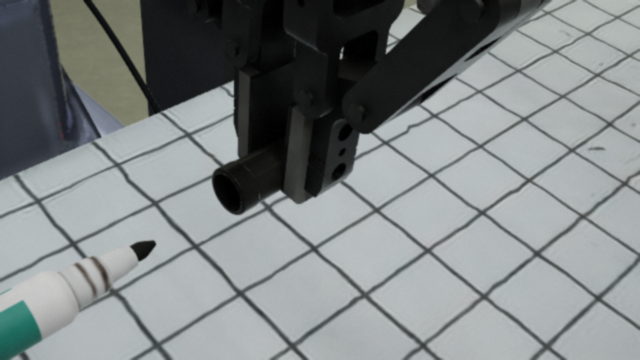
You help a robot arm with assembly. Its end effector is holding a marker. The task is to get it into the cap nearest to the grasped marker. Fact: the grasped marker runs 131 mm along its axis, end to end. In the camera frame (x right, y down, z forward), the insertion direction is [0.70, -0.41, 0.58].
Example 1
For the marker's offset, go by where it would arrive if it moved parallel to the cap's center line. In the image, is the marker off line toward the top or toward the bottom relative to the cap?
Toward the bottom
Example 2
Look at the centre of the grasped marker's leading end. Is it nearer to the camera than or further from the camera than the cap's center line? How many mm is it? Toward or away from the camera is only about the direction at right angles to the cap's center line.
further, 6.8 mm
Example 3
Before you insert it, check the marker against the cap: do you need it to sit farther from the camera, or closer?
Closer
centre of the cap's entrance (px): [227, 192]
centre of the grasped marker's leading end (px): [154, 242]
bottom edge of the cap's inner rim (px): [237, 210]
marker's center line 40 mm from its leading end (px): [28, 313]
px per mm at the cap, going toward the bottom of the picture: 3.2
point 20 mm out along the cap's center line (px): [173, 221]
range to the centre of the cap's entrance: 22.2 cm
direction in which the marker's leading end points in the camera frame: [0.70, -0.42, 0.58]
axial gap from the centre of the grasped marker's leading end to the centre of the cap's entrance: 25.5 mm
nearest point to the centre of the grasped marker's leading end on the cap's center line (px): [158, 230]
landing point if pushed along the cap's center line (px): [222, 205]
